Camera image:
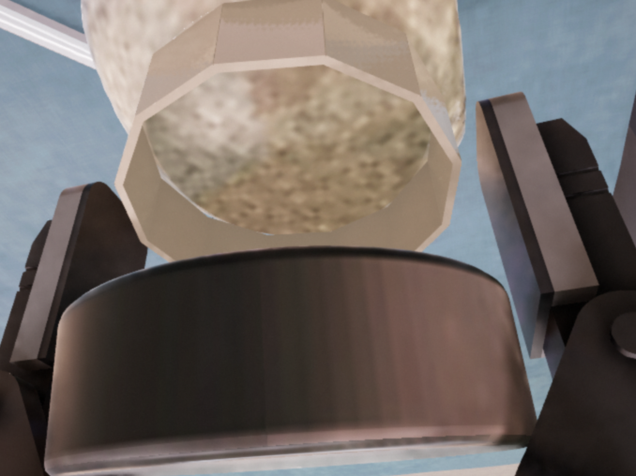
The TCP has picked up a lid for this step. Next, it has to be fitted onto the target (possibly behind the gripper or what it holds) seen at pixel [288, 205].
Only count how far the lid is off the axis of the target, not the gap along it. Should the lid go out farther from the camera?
No
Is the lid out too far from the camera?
Yes
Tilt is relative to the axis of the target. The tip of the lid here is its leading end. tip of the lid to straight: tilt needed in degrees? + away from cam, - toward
+17°
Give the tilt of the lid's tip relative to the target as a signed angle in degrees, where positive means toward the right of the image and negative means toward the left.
-4°
